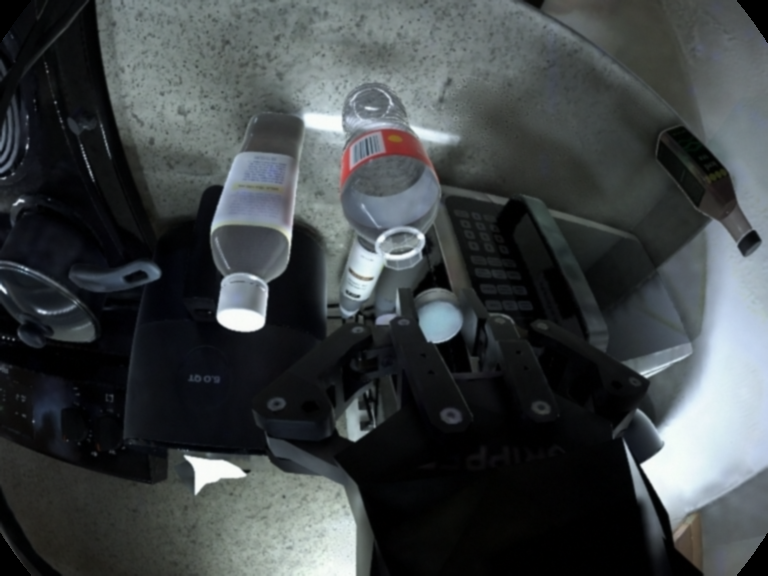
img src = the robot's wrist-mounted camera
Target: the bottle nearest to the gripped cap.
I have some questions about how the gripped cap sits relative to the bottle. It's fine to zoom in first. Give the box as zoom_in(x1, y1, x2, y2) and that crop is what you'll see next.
zoom_in(370, 220, 510, 360)
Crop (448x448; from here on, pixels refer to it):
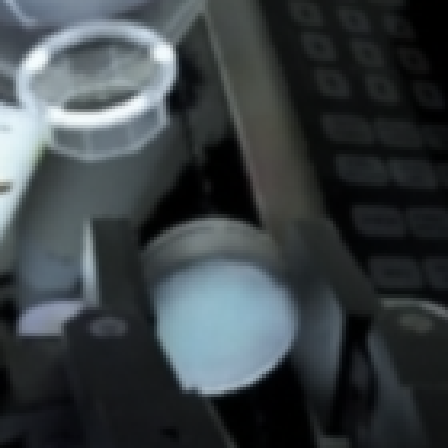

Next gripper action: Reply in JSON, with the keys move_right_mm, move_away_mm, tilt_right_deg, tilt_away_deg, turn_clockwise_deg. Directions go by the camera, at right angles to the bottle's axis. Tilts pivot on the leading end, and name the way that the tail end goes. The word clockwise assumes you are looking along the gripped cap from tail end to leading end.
{"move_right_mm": -10.9, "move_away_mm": -14.4, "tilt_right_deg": -2, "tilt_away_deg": 32, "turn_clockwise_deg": 0}

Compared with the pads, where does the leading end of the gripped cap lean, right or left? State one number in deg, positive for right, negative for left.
-1

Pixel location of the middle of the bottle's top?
(105, 122)

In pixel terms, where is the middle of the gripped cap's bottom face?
(206, 291)

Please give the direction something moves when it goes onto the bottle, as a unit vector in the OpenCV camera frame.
[-0.12, -0.84, 0.53]

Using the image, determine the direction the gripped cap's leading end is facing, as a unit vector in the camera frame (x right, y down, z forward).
[-0.03, -0.44, 0.90]

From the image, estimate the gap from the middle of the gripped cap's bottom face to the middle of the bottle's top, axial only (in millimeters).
28 mm

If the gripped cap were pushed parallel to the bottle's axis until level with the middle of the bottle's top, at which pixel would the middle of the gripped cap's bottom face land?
(175, 155)

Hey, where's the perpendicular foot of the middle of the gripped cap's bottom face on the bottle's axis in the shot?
(133, 266)
